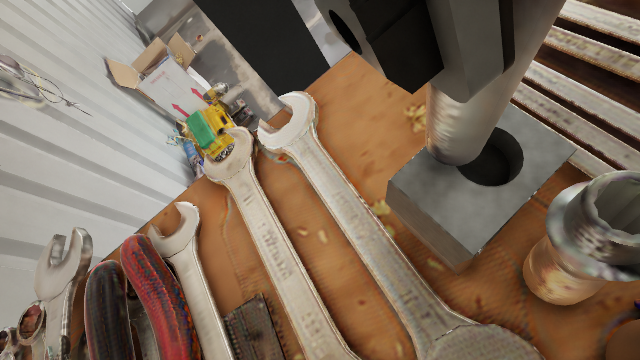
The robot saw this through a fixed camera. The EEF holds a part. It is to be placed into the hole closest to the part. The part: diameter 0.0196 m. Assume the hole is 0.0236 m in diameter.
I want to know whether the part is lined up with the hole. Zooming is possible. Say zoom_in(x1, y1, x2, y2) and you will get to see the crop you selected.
zoom_in(350, 0, 560, 210)
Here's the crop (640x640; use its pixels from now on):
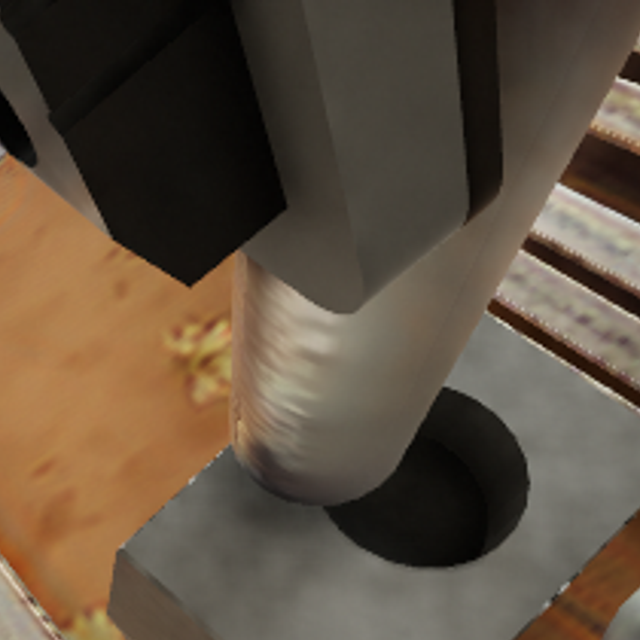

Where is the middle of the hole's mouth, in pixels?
(419, 472)

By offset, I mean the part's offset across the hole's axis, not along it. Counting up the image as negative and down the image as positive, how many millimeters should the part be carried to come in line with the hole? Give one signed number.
+5.3 mm

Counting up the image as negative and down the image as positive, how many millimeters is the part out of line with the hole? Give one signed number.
-5.3 mm

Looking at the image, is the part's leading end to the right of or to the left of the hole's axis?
Left

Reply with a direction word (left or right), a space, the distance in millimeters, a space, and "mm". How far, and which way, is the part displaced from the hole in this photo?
left 11.4 mm

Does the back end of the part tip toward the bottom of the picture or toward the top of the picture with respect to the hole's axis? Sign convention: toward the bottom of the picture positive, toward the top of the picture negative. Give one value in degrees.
9

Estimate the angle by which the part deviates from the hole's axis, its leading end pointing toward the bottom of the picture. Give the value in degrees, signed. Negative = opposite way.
-9

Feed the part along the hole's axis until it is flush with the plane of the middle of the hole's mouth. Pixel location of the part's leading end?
(311, 436)

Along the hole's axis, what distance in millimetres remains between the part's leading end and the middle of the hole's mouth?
3.4 mm

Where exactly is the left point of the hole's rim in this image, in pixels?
(312, 477)

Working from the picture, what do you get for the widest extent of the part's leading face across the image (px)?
182

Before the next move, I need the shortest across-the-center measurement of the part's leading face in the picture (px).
162

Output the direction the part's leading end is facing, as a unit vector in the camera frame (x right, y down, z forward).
[0.30, 0.17, 0.94]

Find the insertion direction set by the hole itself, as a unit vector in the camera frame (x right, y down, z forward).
[0.14, 0.33, 0.93]

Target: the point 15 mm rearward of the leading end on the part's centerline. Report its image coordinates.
(329, 381)

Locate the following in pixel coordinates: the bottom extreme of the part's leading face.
(328, 505)

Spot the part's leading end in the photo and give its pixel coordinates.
(318, 423)

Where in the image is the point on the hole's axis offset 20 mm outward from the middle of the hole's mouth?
(485, 390)
